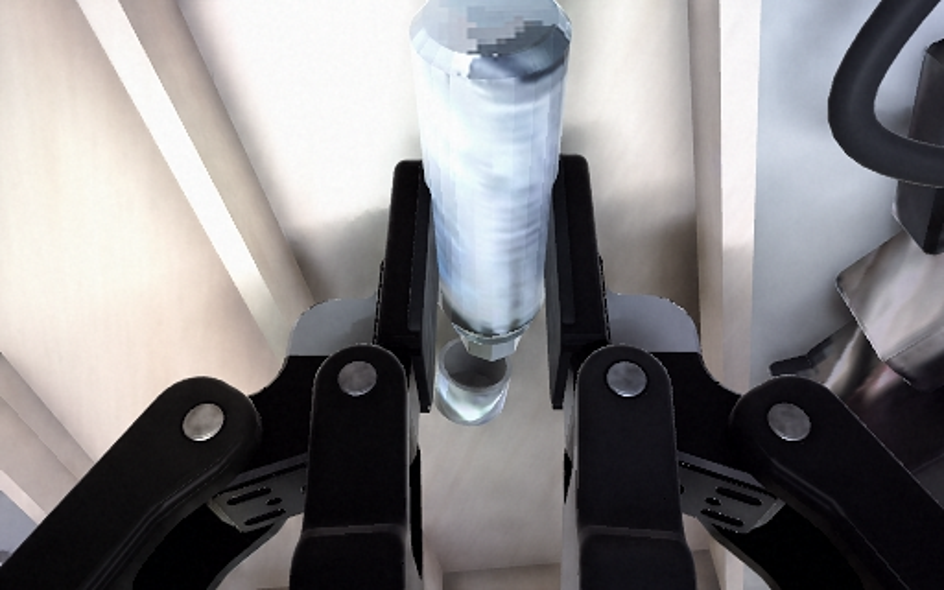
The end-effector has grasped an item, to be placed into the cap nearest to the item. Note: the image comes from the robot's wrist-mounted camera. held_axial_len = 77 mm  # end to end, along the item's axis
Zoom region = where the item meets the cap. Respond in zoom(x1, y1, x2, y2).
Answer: zoom(300, 80, 690, 470)
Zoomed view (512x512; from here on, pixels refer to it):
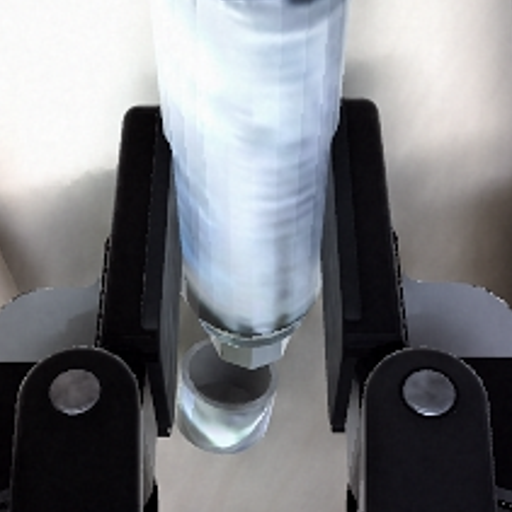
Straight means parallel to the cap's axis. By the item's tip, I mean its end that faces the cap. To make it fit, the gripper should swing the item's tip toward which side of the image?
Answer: Left
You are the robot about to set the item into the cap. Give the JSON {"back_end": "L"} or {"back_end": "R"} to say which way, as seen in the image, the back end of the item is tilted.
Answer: {"back_end": "L"}
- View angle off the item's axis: 32.8°
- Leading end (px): (250, 334)
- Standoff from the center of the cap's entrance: 13.4 mm
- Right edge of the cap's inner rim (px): (271, 381)
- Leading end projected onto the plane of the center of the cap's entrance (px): (239, 387)
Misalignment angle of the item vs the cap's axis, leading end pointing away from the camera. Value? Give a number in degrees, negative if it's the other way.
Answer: 12.5
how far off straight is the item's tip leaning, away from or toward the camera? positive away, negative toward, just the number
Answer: +12.5°
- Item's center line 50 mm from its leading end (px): (249, 113)
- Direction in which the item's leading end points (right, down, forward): [0.02, 0.59, 0.81]
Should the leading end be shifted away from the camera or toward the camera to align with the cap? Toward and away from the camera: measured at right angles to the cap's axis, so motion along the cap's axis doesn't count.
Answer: Away
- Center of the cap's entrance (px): (229, 372)
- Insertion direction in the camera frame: [-0.13, 0.73, 0.67]
